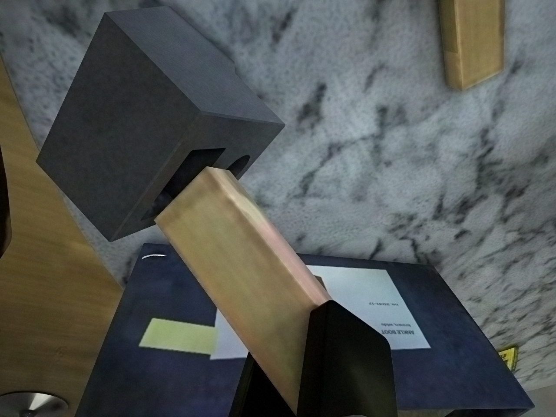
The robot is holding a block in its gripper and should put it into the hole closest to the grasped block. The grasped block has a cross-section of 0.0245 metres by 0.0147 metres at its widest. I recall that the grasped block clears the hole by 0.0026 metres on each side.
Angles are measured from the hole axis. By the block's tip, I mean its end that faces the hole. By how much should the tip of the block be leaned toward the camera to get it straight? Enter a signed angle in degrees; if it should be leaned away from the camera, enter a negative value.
5°

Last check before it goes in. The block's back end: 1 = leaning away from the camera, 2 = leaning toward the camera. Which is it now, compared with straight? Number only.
2

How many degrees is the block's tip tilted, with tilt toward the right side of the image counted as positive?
6°

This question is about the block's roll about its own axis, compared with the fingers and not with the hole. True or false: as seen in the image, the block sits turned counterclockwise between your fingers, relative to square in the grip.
False

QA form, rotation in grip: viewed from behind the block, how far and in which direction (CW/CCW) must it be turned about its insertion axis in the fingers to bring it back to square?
18° CCW

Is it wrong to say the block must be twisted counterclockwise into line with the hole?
No
